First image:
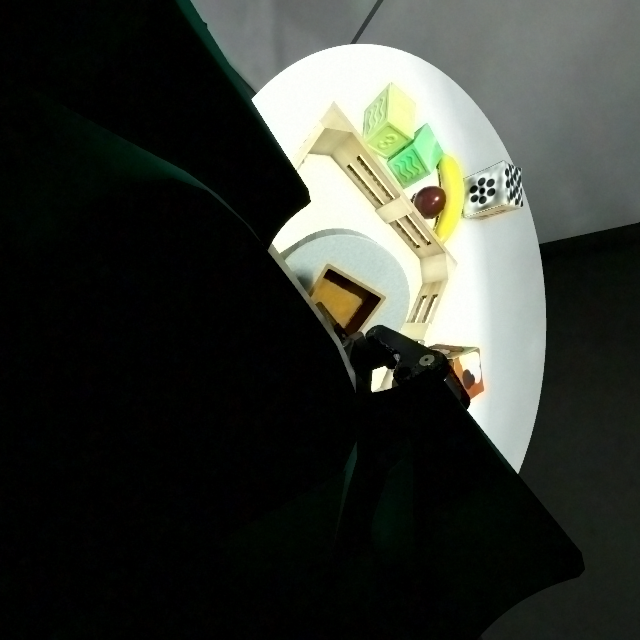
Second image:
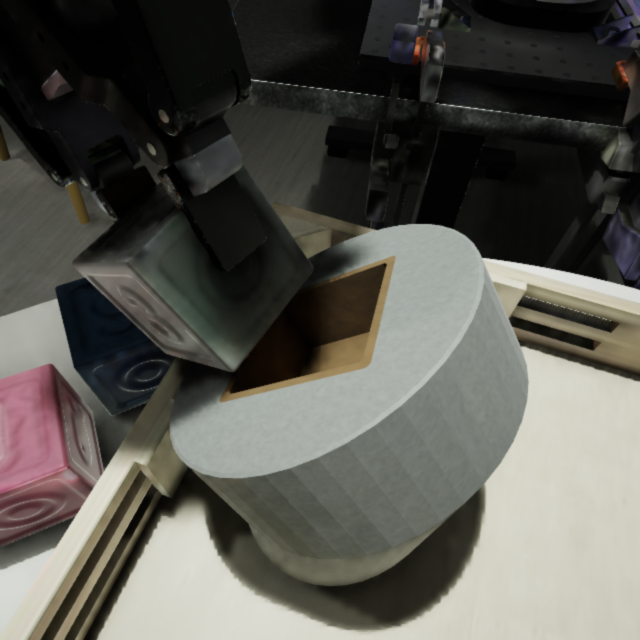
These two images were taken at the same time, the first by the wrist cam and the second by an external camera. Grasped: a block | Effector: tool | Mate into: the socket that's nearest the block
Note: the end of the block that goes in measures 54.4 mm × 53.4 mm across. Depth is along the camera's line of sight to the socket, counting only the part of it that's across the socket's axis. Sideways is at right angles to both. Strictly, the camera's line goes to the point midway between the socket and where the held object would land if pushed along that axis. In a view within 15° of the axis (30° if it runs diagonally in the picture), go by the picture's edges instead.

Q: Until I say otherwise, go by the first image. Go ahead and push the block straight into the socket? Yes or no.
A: No. Swing the block's back end 6° left, pivoting on its leading end. Twist it 25° counterclockwise, as seen from its back end. Move the block 27 mm right and 21 mm toward the camera. Then guide it straight in.
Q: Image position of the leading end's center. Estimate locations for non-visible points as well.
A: [313, 337]
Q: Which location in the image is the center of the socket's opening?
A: [339, 308]
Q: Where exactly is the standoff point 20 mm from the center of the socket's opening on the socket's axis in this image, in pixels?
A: [341, 318]
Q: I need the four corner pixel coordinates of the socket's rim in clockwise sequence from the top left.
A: [328, 267], [381, 298], [348, 343], [298, 318]
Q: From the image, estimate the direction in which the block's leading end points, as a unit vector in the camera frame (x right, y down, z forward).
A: [-0.13, -0.47, 0.87]
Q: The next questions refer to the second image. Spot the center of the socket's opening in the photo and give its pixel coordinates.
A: [311, 325]
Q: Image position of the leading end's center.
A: [238, 313]
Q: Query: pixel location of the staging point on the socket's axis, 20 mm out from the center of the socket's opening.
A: [282, 285]
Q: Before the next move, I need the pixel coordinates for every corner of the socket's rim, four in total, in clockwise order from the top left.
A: [276, 301], [387, 262], [362, 361], [228, 394]
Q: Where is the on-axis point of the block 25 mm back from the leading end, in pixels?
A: [200, 270]
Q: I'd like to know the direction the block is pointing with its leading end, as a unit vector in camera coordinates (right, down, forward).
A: [0.50, 0.67, 0.55]
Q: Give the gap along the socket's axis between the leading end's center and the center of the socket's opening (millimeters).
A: 11
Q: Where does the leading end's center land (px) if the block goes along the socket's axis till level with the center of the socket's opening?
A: [253, 332]
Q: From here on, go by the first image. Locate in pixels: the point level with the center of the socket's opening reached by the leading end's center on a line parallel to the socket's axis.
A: [313, 331]
